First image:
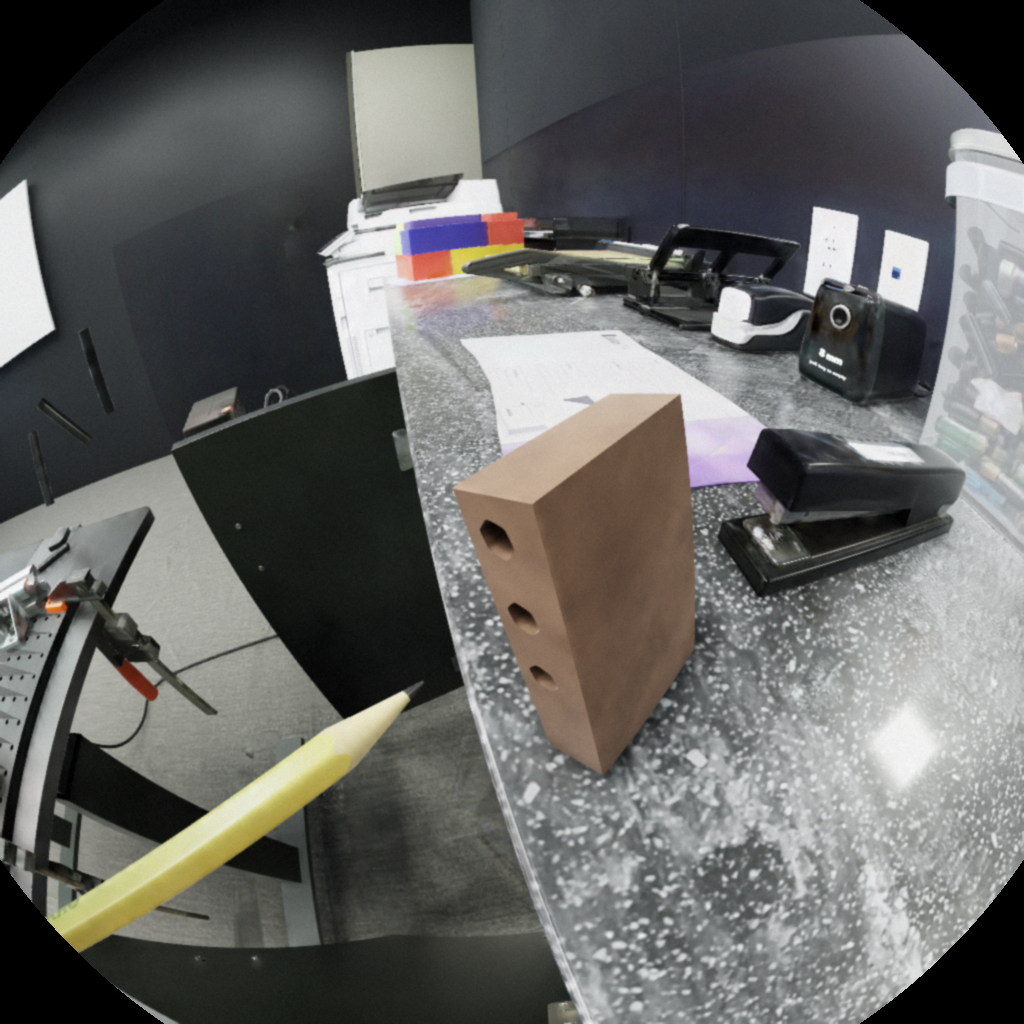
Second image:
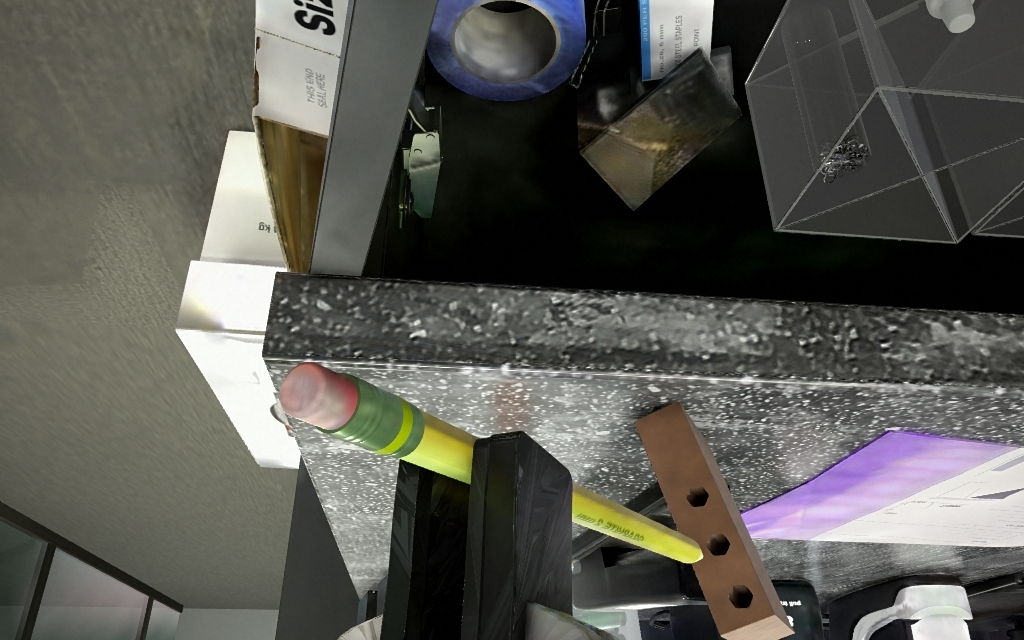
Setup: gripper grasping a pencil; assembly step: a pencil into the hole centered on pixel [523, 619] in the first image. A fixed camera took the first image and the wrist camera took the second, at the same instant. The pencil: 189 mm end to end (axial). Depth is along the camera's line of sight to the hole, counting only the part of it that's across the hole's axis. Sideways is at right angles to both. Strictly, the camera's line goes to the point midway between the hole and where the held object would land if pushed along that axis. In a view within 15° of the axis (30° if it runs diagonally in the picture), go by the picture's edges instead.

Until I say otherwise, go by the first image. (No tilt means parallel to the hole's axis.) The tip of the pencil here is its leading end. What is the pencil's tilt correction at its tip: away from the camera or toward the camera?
The tip needs 5.1° toward the camera.
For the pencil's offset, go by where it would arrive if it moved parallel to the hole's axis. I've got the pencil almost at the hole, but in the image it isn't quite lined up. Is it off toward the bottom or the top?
top
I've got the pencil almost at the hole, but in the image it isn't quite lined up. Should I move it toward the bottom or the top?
bottom
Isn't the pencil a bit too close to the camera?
Yes
